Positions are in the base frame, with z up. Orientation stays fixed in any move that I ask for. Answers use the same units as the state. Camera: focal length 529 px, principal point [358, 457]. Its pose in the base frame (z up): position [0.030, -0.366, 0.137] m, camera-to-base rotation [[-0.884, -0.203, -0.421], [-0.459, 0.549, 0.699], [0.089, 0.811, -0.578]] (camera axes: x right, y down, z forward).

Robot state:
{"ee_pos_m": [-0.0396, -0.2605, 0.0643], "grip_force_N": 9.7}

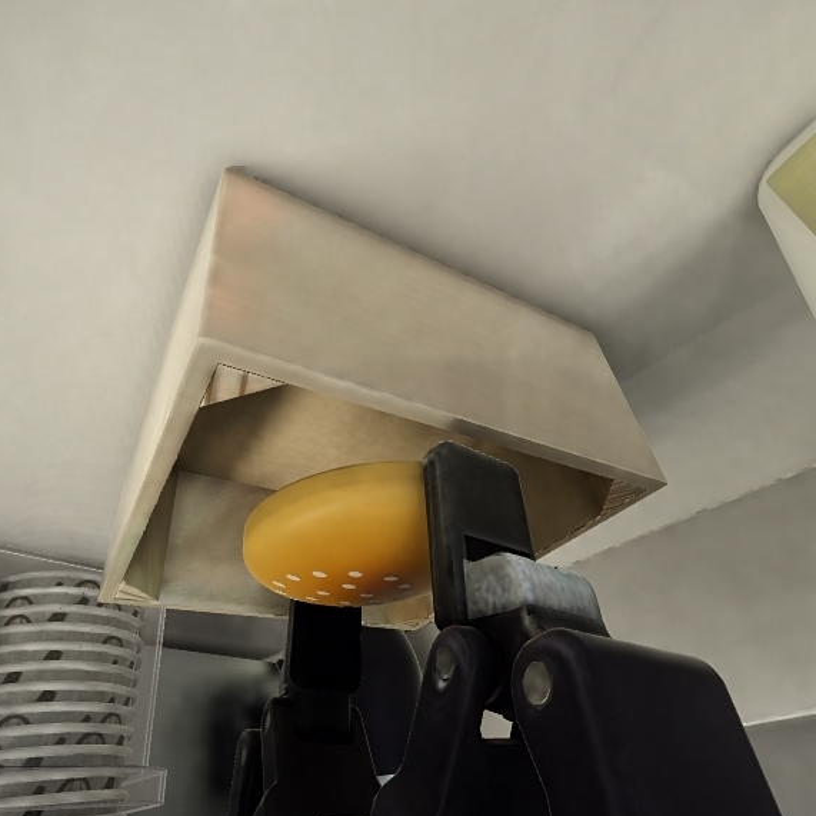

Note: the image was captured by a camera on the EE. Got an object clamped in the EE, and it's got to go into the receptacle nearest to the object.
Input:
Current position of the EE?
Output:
[-0.0396, -0.2605, 0.0643]
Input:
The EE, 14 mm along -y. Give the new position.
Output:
[-0.0396, -0.2745, 0.0643]
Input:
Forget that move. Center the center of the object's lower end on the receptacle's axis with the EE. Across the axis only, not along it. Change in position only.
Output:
[-0.0085, 0.0271, 0.0000]
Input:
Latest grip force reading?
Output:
9.7 N
